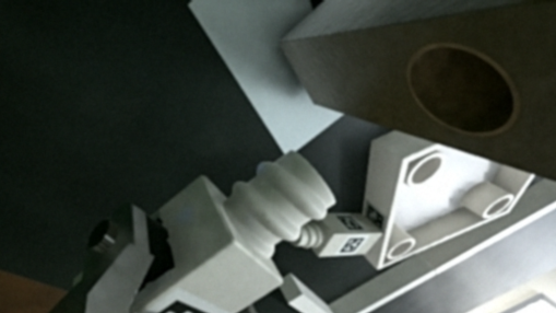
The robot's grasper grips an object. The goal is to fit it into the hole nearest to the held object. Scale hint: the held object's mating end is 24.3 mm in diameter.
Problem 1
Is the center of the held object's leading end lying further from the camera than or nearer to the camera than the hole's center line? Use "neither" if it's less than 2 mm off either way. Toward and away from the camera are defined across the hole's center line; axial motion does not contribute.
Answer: nearer
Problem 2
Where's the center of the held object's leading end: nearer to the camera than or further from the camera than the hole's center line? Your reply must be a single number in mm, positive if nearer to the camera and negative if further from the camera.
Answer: 3
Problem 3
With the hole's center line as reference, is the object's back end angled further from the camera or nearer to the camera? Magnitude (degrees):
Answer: nearer, 1°
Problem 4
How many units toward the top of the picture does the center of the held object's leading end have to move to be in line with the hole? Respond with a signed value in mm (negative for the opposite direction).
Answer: -4
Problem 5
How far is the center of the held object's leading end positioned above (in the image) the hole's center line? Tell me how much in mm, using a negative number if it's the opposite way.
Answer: 4
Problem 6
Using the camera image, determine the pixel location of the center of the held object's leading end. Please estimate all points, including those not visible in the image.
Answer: (312, 175)
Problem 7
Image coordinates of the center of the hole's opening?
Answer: (454, 92)
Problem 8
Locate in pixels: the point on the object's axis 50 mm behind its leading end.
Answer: (183, 269)
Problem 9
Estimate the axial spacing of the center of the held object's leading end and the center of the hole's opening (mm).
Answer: 41 mm
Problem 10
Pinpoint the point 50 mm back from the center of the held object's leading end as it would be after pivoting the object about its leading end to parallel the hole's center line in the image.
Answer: (185, 268)
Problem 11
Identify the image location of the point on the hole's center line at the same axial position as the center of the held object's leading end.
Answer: (320, 187)
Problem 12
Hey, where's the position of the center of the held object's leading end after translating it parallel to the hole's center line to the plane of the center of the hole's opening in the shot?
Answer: (447, 76)
